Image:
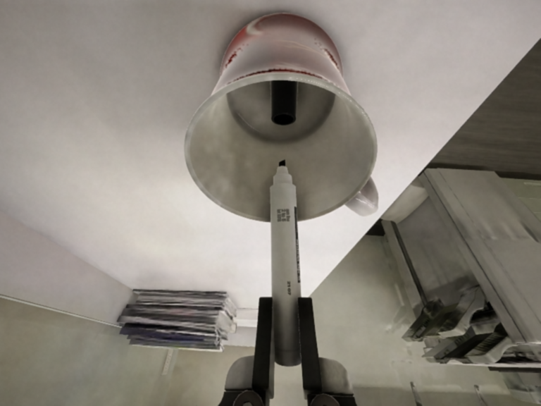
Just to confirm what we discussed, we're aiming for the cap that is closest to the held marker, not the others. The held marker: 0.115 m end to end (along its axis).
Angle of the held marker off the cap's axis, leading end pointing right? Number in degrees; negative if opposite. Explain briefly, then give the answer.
Leading end at (282,160)
50 mm back along its center line: (285,234)
If it were straight, that would be at (280,235)
The difference has a component of 4.4 px right
At about 1.59 px/mm, that's 4.4 / 1.59 = 2.8 mm
Its rear end leans asin(2.8 / 50) = 3° that way, so its leading end points left
Answer: -3
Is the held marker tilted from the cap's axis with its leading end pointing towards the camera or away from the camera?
Away
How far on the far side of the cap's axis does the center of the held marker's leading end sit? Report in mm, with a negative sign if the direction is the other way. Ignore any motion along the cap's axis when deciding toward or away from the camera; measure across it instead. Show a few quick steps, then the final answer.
Leading end at (282,160), cap at (283,119)
Gap along the axis ≈ 27.1 mm
Pushed straight in, it lands at (283,122)
Its miss has a component of 2.9 px away from the camera
Scale that way ≈ 0.76 px/mm
Offset = 2.9 / 0.76 = 3.8 mm
Answer: 3.8
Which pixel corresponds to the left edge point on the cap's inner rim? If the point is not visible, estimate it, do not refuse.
(273,119)
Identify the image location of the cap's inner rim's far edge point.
(283,124)
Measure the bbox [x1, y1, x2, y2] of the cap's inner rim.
[273, 114, 293, 124]
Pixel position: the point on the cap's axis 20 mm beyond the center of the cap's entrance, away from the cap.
(282,147)
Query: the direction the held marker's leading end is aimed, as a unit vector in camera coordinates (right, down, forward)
[-0.01, -0.96, 0.27]
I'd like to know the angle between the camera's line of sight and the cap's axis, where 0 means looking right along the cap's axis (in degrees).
61°
